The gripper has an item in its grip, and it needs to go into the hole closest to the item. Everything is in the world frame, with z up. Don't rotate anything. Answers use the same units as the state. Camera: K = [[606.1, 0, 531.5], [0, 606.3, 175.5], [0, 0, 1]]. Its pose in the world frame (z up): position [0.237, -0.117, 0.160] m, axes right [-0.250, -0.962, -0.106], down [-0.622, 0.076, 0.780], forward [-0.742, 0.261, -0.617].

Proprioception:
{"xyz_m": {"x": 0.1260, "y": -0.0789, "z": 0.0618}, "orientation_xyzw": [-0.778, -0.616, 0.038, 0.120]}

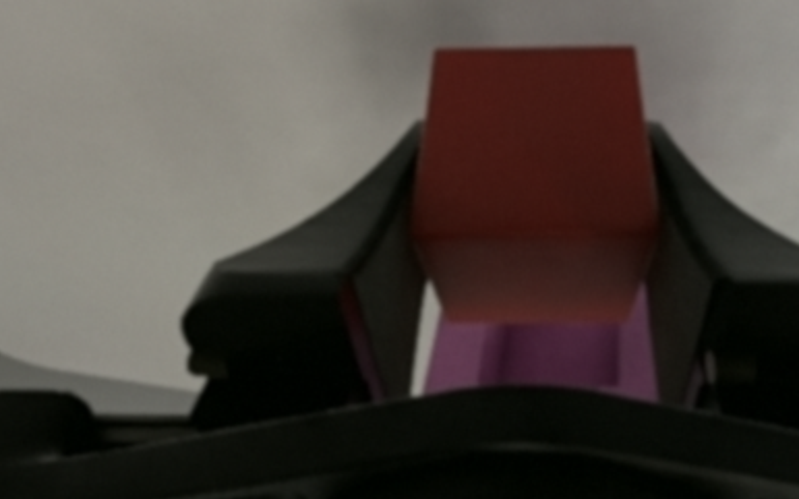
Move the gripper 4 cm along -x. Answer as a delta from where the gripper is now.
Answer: {"x": -0.0400, "y": 0.0000, "z": 0.0000}
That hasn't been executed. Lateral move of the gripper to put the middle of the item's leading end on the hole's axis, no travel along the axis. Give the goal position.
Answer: {"x": 0.1260, "y": -0.0697, "z": 0.0572}
